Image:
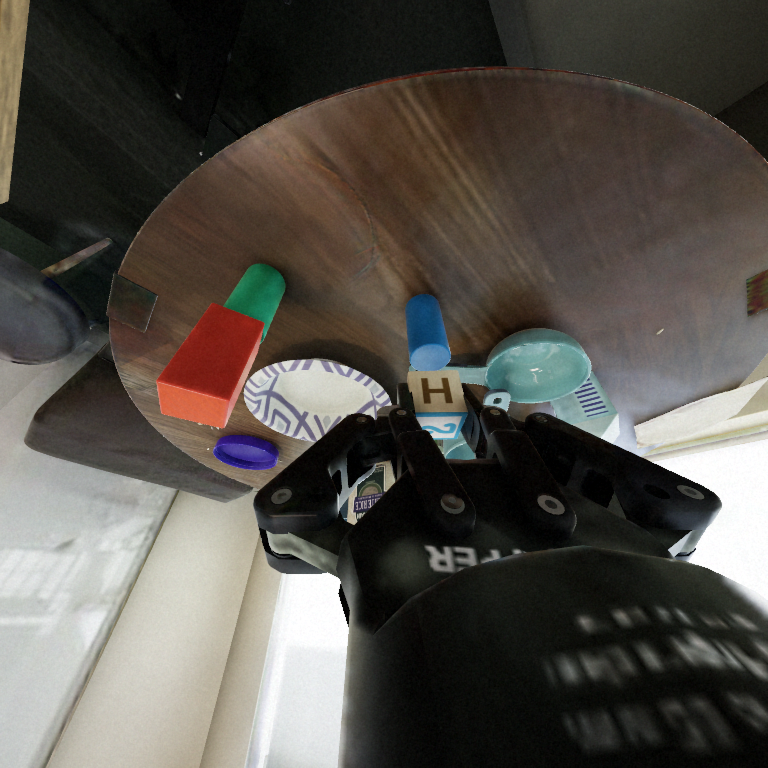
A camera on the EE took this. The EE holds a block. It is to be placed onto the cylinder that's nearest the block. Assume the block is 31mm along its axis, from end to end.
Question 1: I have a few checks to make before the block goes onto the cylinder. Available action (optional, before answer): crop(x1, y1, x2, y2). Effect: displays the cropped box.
crop(350, 290, 500, 440)
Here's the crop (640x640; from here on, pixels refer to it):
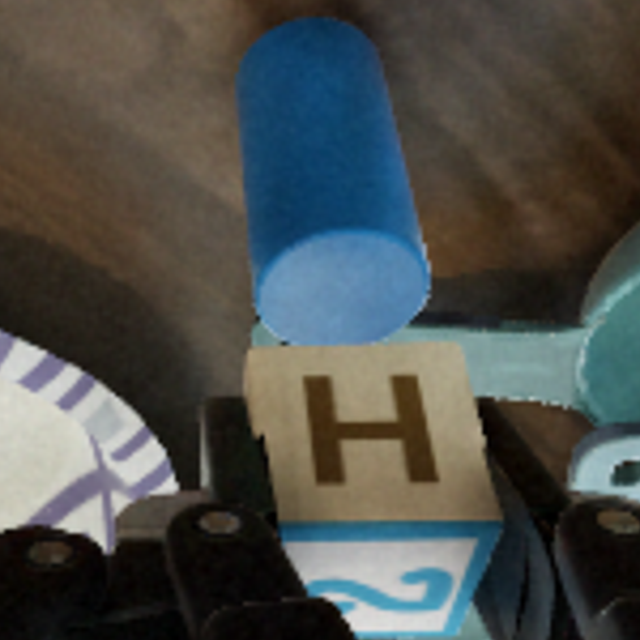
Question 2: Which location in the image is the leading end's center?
[341, 405]
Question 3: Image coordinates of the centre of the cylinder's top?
[341, 295]
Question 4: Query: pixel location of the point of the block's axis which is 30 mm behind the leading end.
[367, 582]
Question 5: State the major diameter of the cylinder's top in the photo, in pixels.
179 px
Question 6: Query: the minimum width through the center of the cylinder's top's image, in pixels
122 px
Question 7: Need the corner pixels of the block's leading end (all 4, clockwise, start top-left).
[243, 342], [461, 337], [426, 461], [235, 465]
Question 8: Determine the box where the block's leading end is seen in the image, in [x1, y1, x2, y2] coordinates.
[235, 337, 461, 465]
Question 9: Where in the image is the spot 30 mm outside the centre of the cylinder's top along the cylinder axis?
[364, 439]
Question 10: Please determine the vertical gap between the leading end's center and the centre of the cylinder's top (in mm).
26 mm
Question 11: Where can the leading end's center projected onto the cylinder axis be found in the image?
[360, 416]
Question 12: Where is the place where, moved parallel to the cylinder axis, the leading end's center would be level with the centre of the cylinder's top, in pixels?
[323, 284]
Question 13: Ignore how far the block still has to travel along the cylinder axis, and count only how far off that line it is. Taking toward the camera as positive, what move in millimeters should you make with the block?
-3 mm
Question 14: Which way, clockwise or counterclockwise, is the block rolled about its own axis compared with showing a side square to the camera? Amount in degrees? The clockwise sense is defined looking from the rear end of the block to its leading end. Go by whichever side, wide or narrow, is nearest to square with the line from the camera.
clockwise, 11°
